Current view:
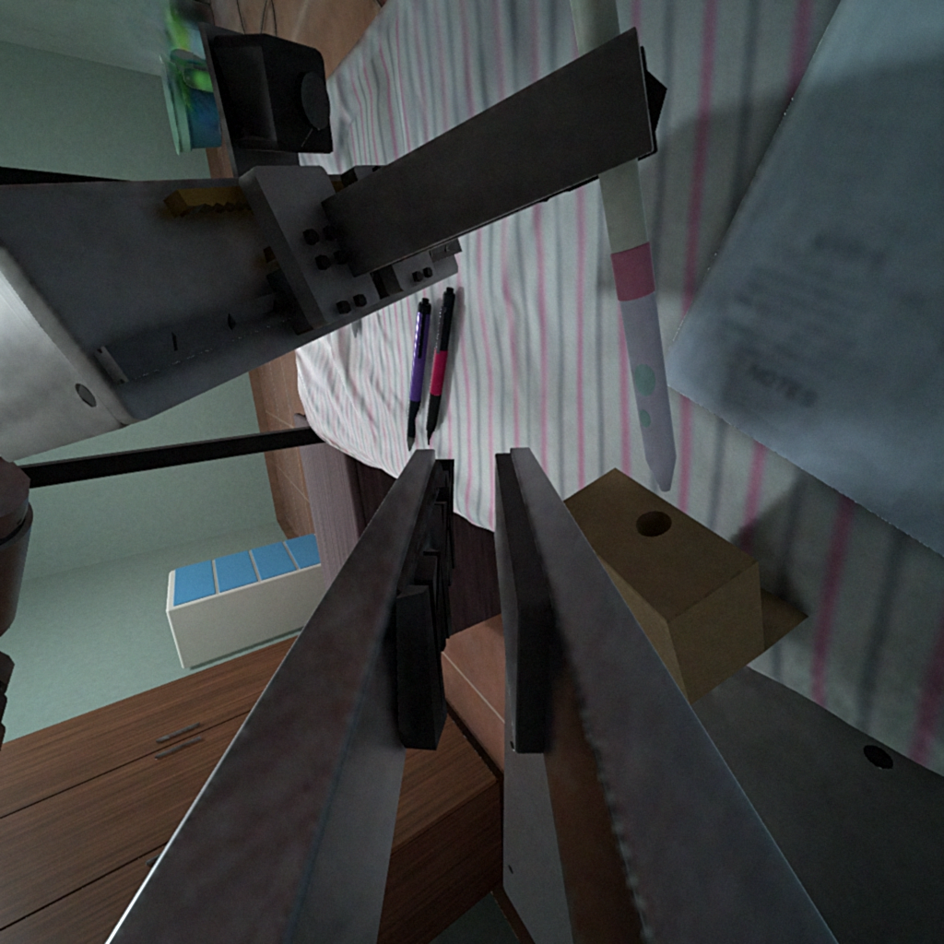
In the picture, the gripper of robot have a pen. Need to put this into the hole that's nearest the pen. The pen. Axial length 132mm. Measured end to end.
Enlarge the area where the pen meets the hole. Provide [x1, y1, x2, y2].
[550, 350, 770, 570]
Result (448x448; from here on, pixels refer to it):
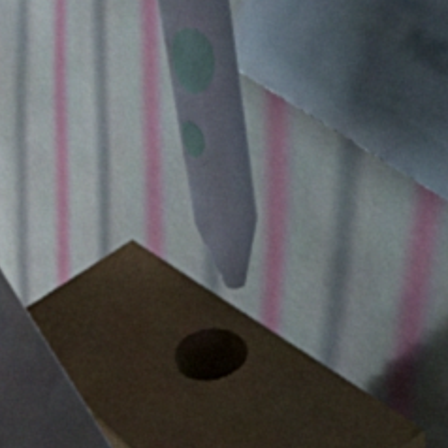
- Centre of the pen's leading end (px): (235, 283)
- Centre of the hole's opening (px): (209, 354)
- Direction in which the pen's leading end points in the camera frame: [0.32, 0.84, 0.44]
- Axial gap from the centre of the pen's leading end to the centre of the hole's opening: 7.5 mm
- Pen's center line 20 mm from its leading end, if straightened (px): (213, 186)
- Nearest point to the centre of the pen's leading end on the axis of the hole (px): (201, 321)
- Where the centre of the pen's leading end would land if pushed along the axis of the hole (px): (242, 316)

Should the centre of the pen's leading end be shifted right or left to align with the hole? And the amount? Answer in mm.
6.2 mm left

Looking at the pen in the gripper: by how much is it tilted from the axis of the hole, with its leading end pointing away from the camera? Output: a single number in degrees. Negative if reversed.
-9

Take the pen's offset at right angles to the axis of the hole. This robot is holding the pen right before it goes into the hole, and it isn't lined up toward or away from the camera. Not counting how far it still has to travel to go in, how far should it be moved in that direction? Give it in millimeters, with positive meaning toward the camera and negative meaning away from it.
+7.0 mm

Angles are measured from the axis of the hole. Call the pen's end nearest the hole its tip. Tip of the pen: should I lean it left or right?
Right.

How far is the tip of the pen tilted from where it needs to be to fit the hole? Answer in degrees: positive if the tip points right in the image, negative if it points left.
-3°
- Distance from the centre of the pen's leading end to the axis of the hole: 9.3 mm
